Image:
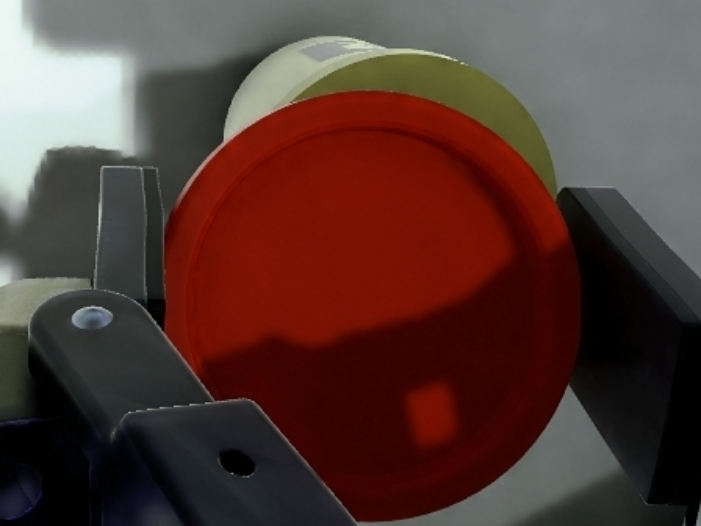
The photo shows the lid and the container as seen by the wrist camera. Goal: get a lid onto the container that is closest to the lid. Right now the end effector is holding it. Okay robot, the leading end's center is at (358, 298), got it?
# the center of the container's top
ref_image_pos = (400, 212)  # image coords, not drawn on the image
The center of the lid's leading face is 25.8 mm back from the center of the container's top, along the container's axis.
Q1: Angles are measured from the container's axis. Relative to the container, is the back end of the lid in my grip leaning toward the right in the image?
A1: No
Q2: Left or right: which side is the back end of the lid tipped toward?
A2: Left
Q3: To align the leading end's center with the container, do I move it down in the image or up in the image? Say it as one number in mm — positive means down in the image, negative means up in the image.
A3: -3.6
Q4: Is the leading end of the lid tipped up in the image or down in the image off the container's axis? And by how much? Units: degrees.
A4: Down, 12.4 degrees
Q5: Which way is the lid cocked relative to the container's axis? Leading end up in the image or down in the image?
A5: Down
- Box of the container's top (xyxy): [240, 53, 557, 364]
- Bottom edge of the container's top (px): (394, 365)
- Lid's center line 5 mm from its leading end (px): (366, 303)
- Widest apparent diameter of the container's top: 324 px
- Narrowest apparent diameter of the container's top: 301 px
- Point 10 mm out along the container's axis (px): (420, 232)
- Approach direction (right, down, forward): [-0.06, -0.18, 0.98]
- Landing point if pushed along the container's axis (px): (315, 238)
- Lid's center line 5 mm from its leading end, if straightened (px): (368, 312)
